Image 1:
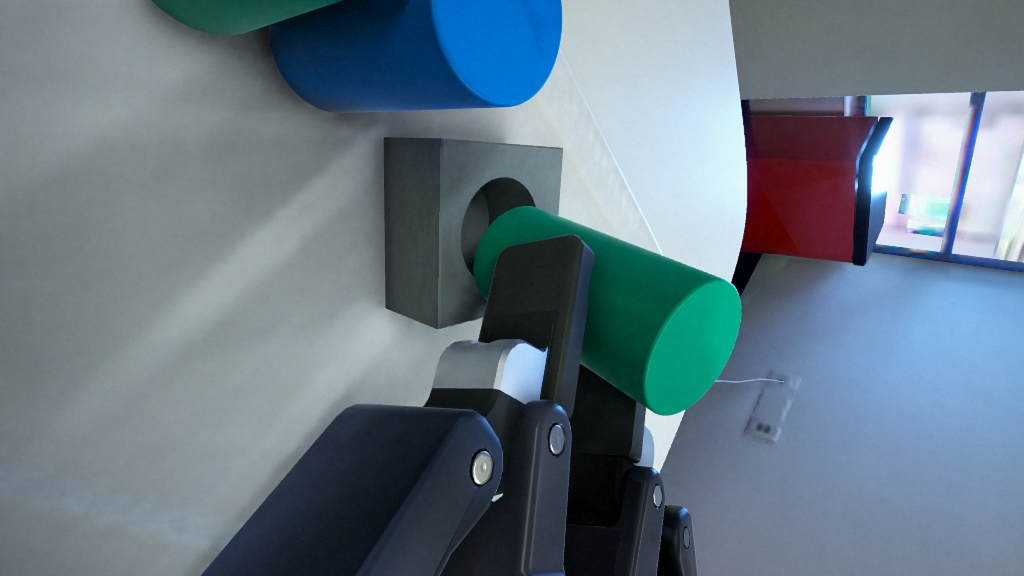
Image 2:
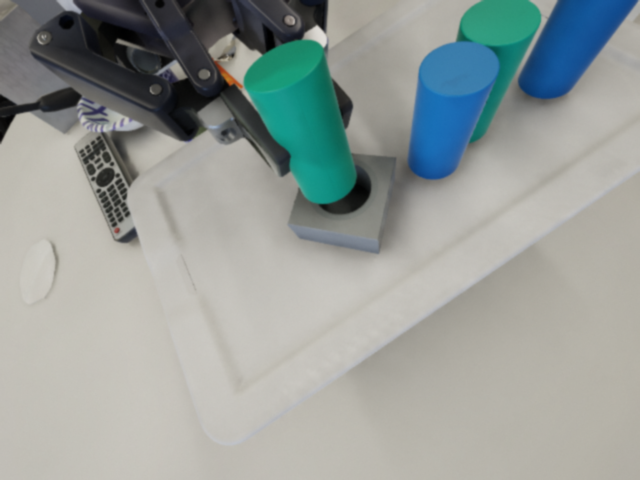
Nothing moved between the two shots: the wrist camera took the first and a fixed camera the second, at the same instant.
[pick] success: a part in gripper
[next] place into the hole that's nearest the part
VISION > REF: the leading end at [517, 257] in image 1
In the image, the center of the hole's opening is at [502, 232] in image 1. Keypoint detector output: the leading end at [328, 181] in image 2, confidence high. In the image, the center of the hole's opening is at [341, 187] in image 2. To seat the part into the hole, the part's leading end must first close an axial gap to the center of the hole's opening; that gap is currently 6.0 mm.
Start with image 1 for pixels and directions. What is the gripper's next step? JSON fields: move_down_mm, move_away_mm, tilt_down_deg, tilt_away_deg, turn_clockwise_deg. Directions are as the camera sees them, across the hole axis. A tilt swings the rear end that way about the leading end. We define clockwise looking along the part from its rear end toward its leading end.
{"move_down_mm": -5.9, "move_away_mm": -1.8, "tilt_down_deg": -10, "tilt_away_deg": 8, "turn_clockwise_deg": 0}
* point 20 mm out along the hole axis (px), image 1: [557, 243]
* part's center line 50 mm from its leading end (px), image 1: [659, 331]
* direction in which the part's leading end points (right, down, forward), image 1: [-0.58, -0.35, 0.73]
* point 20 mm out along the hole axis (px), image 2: [335, 166]
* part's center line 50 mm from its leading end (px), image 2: [291, 89]
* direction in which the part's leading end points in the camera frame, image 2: [0.29, 0.49, 0.82]
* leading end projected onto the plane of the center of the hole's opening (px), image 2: [330, 187]
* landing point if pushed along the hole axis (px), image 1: [502, 254]
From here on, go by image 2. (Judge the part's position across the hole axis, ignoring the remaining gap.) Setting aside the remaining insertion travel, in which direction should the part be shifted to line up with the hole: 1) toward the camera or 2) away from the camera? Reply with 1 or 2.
1
